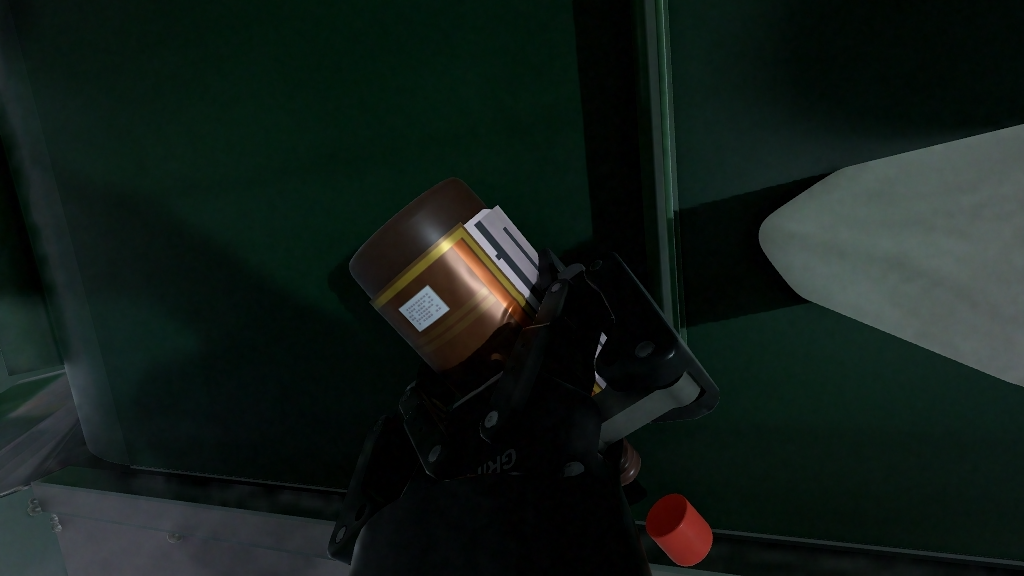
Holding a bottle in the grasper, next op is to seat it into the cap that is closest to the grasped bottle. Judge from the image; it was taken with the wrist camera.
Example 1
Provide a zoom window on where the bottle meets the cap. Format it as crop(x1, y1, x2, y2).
crop(580, 420, 710, 550)
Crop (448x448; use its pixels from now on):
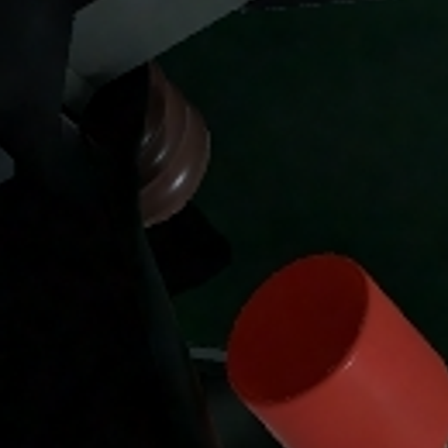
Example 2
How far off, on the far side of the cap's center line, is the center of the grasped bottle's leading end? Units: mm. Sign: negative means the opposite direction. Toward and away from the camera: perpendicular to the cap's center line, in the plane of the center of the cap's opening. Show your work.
Leading end at (150, 167), cap at (295, 325)
Gap along the axis ≈ 28.3 mm
Pushed straight in, it lands at (270, 300)
Its miss has a component of 35.4 px away from the camera
Scale that way ≈ 4.02 px/mm
Offset = 35.4 / 4.02 = 8.8 mm
Final answer: +8.8
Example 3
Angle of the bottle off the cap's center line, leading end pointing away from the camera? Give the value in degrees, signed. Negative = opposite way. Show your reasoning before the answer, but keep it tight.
If it were straight, the bottle would be seen about 64° from end-on
It's seen about 50° from end-on
Its back end leans 64 - 50 = 14° toward the camera, so its leading end points away from the camera
Final answer: +14
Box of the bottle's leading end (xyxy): [90, 106, 213, 233]
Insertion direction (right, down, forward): [0.67, 0.74, -0.06]
